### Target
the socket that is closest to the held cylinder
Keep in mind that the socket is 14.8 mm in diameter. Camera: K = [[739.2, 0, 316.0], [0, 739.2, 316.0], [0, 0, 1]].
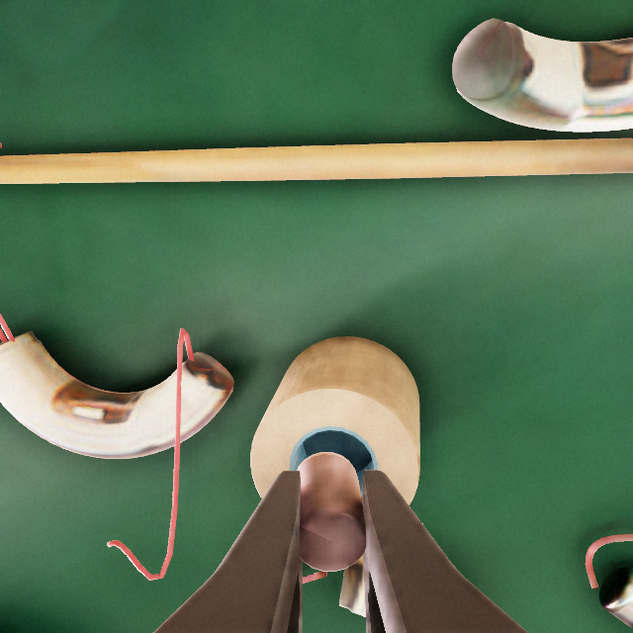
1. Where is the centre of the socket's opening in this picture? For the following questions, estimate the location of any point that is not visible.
(333, 467)

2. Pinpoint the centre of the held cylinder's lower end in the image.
(325, 478)

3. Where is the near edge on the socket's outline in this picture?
(342, 431)

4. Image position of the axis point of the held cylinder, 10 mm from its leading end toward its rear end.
(328, 509)

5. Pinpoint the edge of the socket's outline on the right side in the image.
(372, 477)

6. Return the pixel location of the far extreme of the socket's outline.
(324, 502)

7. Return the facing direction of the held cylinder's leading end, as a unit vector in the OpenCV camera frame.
[-0.03, -0.27, 0.96]

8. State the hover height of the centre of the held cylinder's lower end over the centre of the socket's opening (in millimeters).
11

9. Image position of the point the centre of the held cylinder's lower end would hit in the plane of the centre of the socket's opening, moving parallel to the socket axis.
(332, 451)

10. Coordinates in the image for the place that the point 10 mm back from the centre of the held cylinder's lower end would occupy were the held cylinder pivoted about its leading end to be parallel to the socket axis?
(317, 508)

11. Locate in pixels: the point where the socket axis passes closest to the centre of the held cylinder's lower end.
(326, 495)

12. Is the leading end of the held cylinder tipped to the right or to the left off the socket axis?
left

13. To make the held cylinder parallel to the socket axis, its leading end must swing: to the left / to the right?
right

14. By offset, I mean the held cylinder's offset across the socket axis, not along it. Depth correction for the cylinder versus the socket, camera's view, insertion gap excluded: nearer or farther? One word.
farther

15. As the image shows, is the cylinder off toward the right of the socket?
No

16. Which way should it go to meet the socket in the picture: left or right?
Right
